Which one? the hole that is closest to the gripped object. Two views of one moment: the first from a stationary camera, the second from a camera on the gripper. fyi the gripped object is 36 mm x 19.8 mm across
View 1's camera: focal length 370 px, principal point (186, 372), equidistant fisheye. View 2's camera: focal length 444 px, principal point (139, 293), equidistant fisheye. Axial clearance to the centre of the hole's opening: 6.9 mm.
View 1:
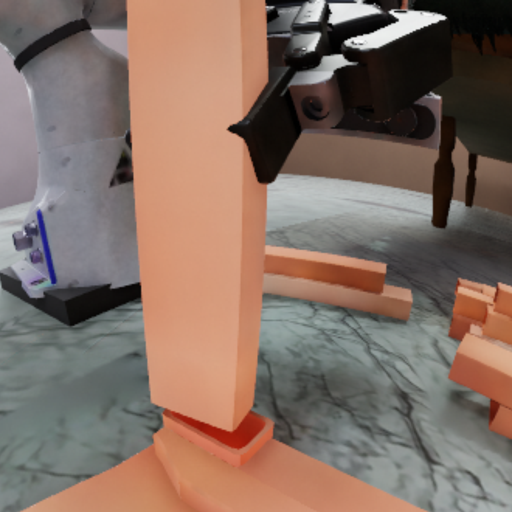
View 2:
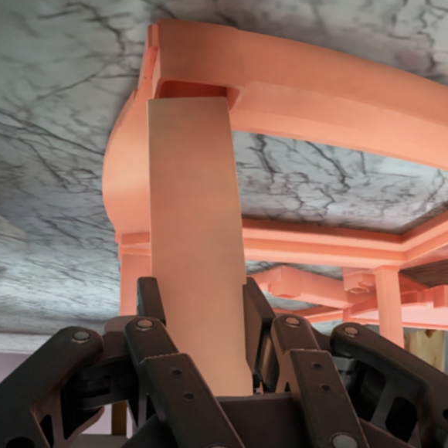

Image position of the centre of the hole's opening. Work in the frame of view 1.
(217, 417)

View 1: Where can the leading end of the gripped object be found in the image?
(202, 402)

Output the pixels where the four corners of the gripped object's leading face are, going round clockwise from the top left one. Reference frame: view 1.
(149, 402), (176, 377), (254, 402), (232, 433)

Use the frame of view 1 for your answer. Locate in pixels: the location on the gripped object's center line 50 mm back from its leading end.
(201, 278)

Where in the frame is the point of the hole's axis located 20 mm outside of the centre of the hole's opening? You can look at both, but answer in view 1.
(216, 376)

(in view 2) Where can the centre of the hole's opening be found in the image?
(198, 96)

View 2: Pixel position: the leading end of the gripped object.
(187, 110)

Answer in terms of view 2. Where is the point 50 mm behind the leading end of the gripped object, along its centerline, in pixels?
(193, 207)

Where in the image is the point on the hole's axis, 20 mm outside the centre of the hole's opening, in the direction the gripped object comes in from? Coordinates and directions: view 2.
(200, 131)

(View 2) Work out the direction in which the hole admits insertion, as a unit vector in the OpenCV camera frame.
[0.02, -0.98, 0.21]

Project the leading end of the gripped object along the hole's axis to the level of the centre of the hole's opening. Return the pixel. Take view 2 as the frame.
(186, 98)

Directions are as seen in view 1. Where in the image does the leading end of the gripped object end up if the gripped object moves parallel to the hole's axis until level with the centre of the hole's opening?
(202, 416)

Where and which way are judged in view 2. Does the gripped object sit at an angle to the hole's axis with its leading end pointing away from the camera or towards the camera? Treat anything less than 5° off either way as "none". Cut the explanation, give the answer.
none

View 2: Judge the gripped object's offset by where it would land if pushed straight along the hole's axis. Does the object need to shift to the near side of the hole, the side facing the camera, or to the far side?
near

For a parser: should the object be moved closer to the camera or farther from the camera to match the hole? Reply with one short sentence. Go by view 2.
It should be moved closer to the camera.

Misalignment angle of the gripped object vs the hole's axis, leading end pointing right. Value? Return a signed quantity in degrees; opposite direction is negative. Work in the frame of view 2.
-2

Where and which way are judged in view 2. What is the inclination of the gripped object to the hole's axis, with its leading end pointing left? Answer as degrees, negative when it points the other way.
+2

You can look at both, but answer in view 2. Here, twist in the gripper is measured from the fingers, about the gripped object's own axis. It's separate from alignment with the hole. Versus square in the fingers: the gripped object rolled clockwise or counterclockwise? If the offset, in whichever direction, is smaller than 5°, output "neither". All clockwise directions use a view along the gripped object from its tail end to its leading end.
Counterclockwise

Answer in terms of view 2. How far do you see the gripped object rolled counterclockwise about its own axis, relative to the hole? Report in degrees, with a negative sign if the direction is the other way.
+11

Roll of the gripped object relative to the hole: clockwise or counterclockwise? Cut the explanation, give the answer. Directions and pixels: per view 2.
Counterclockwise
